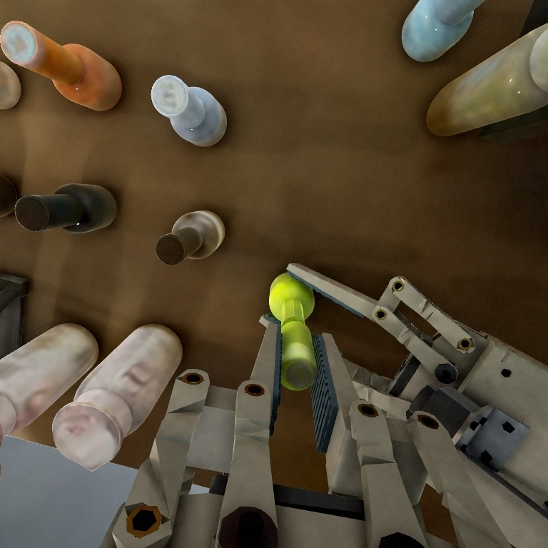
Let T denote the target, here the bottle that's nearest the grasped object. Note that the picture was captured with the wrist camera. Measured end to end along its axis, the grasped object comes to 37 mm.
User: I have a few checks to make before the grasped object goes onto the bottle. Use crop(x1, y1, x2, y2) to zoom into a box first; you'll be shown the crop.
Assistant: crop(260, 300, 360, 400)
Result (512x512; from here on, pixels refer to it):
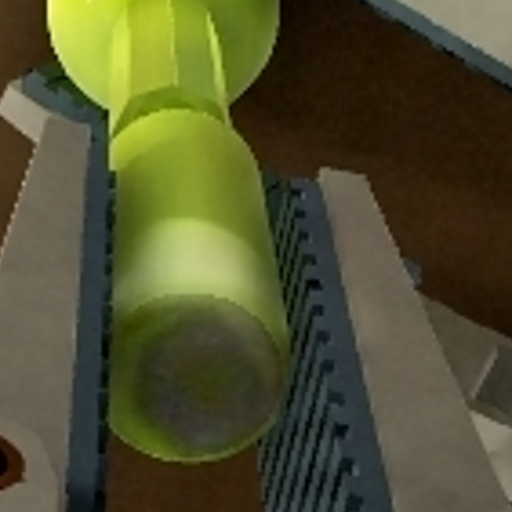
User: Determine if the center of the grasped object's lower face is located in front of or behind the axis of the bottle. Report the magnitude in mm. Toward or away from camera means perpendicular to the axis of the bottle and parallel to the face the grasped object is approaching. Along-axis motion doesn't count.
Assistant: behind, 3.1 mm
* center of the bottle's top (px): (171, 143)
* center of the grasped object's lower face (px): (178, 182)
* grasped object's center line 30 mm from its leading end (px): (187, 334)
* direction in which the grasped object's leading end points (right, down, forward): [0.03, -0.26, 0.96]
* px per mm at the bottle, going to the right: 9.6
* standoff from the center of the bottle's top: 2.9 mm
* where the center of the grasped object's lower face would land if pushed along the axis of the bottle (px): (177, 170)
